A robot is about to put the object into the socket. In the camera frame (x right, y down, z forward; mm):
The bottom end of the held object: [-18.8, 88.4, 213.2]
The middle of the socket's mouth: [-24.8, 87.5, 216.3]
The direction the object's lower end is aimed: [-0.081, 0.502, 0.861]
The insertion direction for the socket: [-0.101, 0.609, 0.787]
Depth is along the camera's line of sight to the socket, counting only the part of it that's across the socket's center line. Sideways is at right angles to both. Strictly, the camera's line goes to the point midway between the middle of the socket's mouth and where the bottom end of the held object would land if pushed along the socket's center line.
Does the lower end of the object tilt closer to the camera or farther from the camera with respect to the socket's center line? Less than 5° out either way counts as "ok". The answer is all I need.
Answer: Farther

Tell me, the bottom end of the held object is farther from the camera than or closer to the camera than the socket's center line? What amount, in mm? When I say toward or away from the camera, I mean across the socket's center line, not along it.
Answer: 2.5 mm closer

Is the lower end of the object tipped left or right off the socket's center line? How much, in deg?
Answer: 1.0° right

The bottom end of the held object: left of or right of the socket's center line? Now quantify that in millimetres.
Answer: 5.8 mm right
